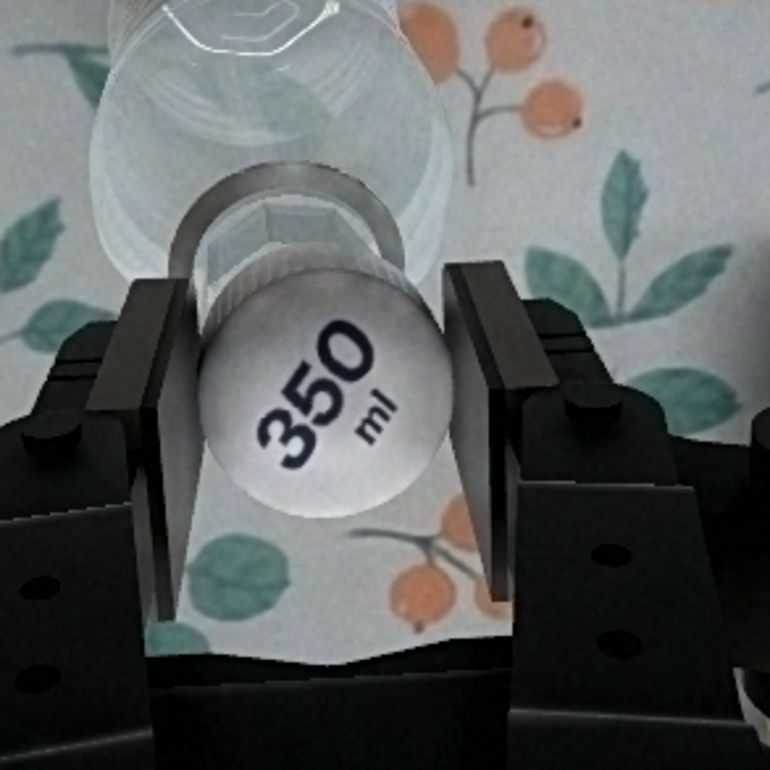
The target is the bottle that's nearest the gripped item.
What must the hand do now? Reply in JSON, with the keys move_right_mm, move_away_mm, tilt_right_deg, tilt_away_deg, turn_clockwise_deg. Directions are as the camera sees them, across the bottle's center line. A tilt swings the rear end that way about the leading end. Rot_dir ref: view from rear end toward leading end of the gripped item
{"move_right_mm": -2.4, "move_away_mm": -1.5, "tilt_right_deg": -1, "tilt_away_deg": 15, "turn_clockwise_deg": 0}
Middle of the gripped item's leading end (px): (318, 358)
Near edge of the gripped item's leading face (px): (301, 242)
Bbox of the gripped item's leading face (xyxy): [197, 240, 437, 474]
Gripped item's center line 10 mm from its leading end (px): (324, 384)
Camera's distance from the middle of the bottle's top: 17.1 cm
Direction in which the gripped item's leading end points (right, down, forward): [-0.10, -0.13, 0.99]
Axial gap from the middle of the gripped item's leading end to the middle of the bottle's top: 6.3 mm
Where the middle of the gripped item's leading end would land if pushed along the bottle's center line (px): (314, 332)
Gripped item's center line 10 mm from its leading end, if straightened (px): (326, 405)
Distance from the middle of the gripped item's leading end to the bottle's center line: 2.8 mm
